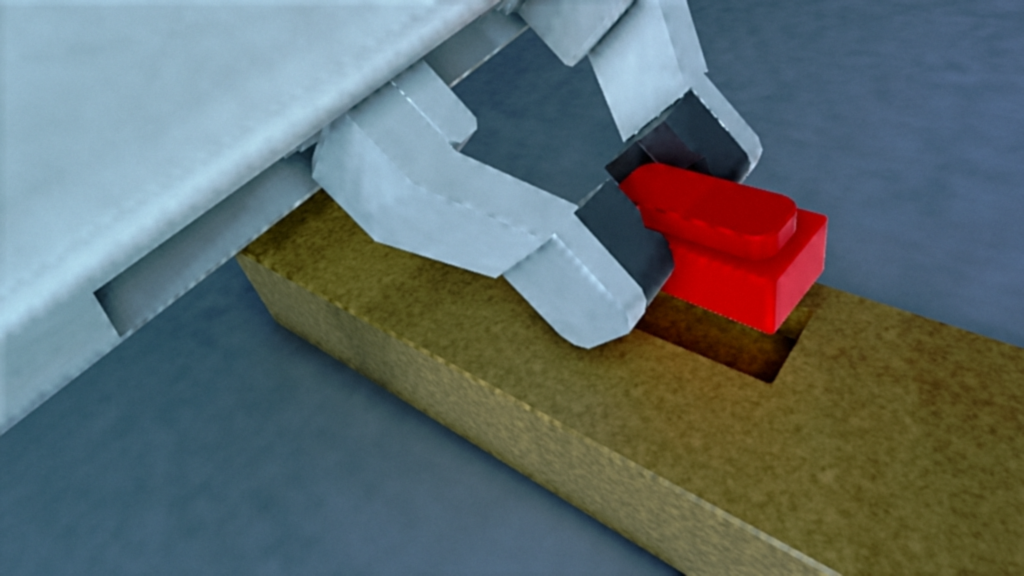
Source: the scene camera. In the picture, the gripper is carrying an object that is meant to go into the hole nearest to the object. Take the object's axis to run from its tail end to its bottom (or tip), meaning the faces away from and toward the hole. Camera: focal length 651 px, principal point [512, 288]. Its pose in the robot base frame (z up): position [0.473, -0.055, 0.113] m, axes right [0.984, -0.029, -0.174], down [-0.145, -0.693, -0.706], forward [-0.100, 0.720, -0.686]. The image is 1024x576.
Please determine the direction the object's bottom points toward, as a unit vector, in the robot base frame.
[0.07, -0.04, -1.00]
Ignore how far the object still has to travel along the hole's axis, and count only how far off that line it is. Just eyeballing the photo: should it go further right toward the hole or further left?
It should go further left.
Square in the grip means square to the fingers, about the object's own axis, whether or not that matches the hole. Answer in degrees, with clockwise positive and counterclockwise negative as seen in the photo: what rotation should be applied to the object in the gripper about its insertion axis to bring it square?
-5.6°
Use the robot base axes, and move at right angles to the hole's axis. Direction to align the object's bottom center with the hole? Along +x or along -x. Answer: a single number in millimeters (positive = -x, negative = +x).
1
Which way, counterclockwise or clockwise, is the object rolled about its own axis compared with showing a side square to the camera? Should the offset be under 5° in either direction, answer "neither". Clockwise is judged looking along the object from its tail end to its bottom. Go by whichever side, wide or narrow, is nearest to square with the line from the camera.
clockwise
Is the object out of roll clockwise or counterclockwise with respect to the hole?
clockwise
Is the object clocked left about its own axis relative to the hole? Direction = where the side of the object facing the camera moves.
yes
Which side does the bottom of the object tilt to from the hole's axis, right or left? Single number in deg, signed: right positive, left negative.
4.2
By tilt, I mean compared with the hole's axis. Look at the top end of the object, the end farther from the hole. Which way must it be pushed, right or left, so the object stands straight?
Right
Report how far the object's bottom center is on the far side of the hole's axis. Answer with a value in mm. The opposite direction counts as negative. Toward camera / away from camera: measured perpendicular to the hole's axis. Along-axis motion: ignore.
0
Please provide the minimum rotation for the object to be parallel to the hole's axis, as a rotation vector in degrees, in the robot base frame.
[2, 4, 0]
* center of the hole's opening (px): [698, 310]
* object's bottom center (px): [704, 267]
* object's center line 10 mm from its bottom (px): [701, 218]
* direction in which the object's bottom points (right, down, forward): [0.24, 0.72, 0.65]
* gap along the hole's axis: 11 mm
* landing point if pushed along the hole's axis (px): [702, 312]
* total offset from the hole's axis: 1 mm
